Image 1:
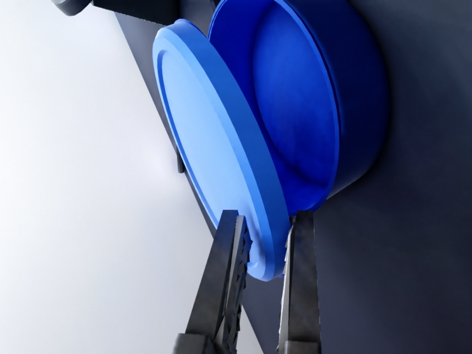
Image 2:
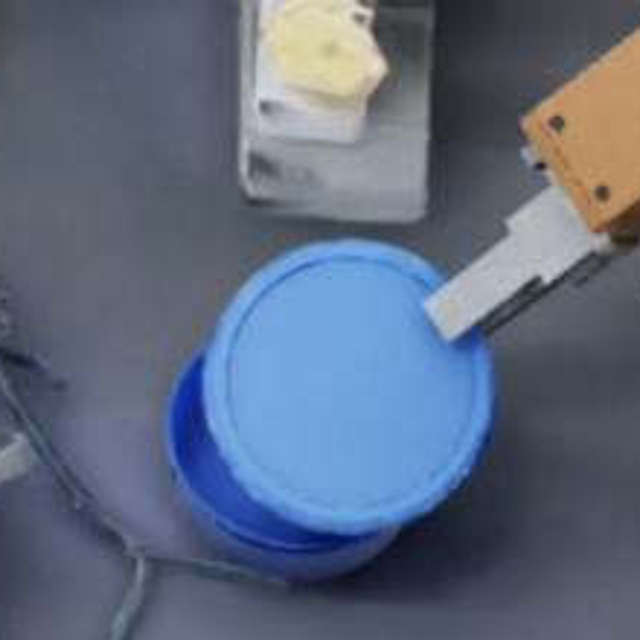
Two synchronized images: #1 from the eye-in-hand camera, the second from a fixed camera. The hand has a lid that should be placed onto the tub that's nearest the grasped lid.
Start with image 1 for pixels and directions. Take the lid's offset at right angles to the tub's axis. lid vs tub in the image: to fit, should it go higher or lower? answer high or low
high
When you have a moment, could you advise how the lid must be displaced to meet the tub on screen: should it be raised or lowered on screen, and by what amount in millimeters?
Raised, 13 mm
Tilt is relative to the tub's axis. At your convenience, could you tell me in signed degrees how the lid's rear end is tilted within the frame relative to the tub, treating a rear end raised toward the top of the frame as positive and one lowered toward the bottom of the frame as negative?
-4°
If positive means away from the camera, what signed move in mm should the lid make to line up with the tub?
+6 mm
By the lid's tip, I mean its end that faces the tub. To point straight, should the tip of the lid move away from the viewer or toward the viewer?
away
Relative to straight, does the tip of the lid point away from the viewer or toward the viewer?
toward
